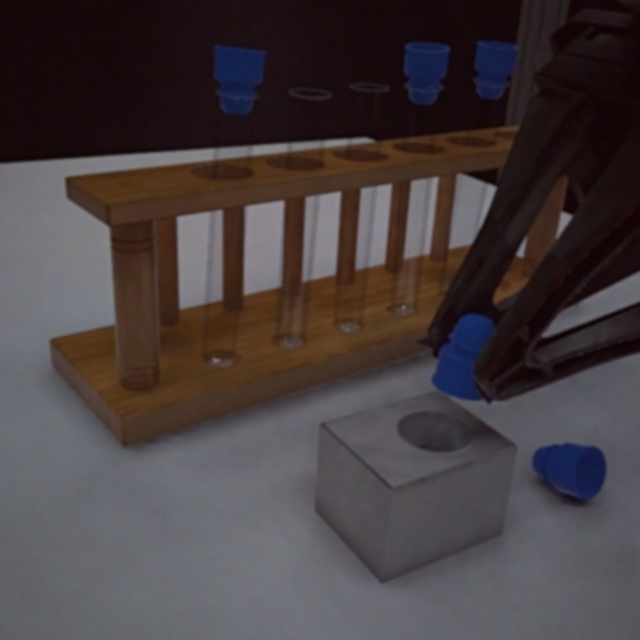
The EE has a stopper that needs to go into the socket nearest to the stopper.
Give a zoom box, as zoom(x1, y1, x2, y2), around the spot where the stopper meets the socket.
zoom(350, 260, 560, 470)
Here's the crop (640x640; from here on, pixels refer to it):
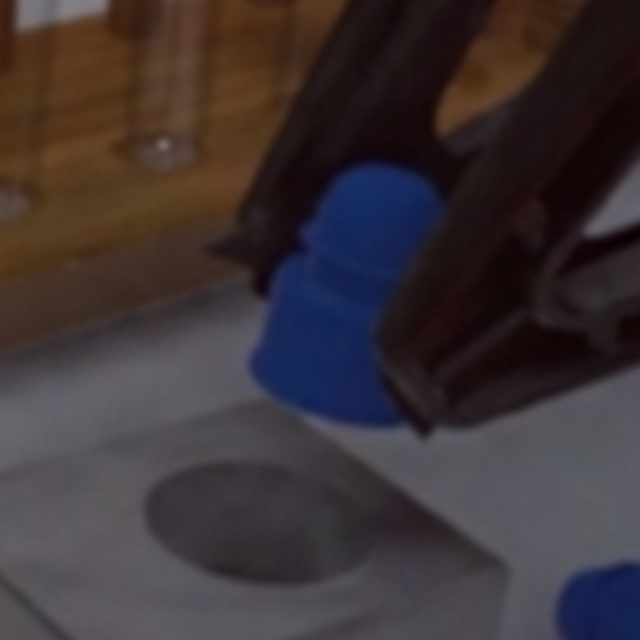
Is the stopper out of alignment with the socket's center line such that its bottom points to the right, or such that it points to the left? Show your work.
Bottom at (337, 386)
20 mm back along its center line: (393, 180)
If it were straight, that would be at (366, 182)
The difference has a component of 27.2 px to the right
At about 11.83 px/mm, that's 27.2 / 11.83 = 2.3 mm
Its top leans asin(2.3 / 20) = 7° that way, so its bottom points to the left
Final answer: left
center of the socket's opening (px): (258, 520)
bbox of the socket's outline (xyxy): [143, 460, 375, 586]
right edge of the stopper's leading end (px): (429, 409)
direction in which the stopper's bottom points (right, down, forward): [-0.18, 0.92, 0.35]
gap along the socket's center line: 14.3 mm
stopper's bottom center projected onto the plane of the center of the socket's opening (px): (318, 522)
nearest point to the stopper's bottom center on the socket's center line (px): (276, 384)
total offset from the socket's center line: 5.5 mm
